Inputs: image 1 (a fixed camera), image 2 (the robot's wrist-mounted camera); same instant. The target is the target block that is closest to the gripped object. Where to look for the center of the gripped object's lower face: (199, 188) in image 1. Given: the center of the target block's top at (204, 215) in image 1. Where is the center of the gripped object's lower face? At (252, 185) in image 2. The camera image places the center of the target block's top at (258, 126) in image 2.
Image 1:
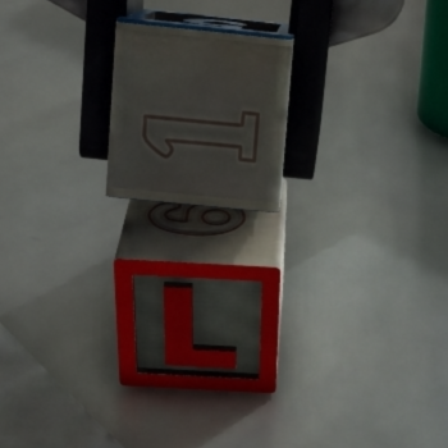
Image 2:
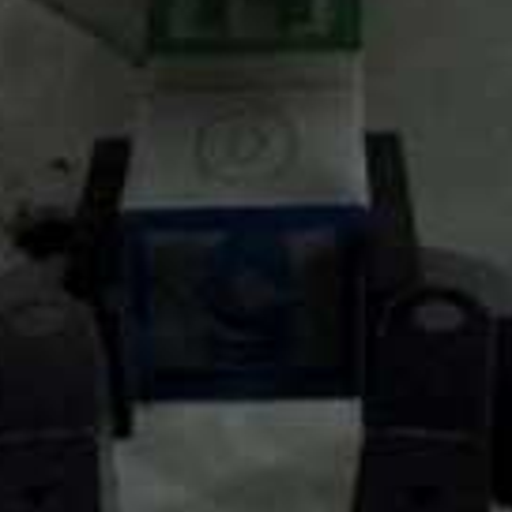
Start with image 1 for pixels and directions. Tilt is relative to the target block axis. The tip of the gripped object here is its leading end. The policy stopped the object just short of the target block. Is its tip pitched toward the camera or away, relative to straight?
Its tip is pitched toward the camera.
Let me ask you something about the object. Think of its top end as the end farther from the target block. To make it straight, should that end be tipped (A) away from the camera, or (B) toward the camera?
B
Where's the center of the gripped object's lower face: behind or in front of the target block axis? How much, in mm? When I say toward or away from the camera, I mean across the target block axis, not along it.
In front, 3.3 mm
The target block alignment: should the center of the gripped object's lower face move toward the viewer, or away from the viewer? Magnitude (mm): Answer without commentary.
Away, 3.3 mm
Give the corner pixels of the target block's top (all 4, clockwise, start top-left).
(135, 168), (287, 176), (281, 267), (112, 259)
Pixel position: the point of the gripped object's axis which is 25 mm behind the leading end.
(210, 48)
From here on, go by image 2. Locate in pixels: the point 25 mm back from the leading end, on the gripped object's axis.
(249, 291)
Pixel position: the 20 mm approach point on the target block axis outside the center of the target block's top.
(252, 243)
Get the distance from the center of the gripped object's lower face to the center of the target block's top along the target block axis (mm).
8.0 mm
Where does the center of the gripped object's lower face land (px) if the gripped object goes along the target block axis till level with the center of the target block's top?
(255, 140)
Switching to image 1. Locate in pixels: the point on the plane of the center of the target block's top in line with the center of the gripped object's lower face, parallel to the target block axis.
(199, 225)
